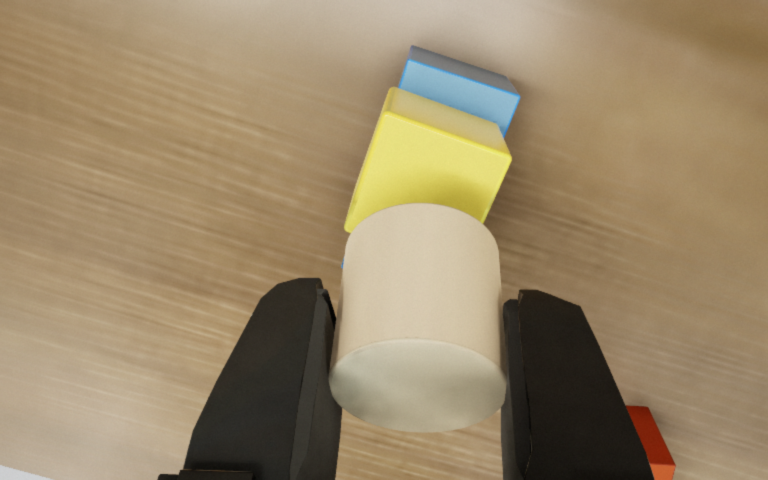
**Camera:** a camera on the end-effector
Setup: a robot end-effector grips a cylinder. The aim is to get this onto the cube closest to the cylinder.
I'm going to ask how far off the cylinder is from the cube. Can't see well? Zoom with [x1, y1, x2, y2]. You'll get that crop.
[230, 80, 630, 480]
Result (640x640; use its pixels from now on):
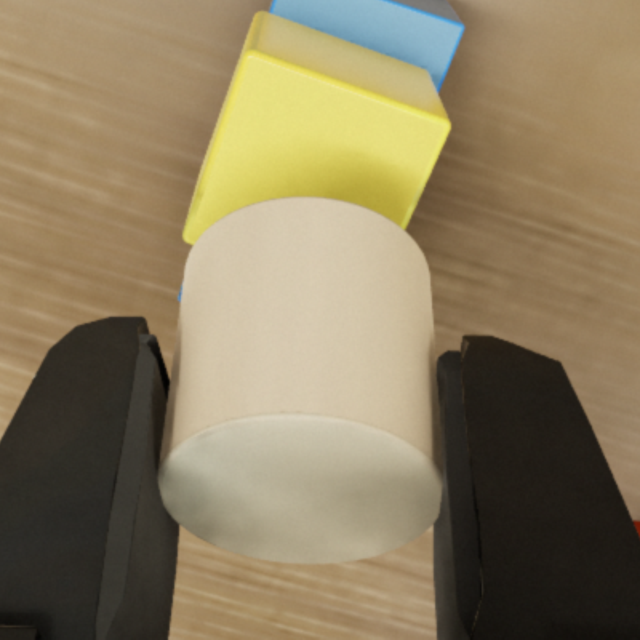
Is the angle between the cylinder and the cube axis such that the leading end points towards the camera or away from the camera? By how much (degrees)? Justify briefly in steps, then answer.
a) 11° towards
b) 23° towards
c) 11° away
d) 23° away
If it were straight, the cylinder would be seen about 25° from end-on
It's seen about 48° from end-on
Its rear end leans 48 - 25 = 23° away from the camera, so its leading end points towards the camera
Answer: b
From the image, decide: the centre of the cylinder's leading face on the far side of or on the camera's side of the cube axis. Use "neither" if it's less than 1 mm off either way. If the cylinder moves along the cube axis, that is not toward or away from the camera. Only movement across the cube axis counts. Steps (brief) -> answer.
Leading end at (306, 282), cube at (312, 184)
Gap along the axis ≈ 17.2 mm
Pushed straight on, it lands at (307, 229)
Its miss has a component of 44.9 px away from the camera
Scale that way ≈ 6.79 px/mm
Offset = 44.9 / 6.79 = 6.6 mm
Answer: far side
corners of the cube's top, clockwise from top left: (245, 46), (456, 121), (372, 309), (177, 242)
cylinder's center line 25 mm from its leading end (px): (299, 457)
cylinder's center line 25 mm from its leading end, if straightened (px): (303, 387)
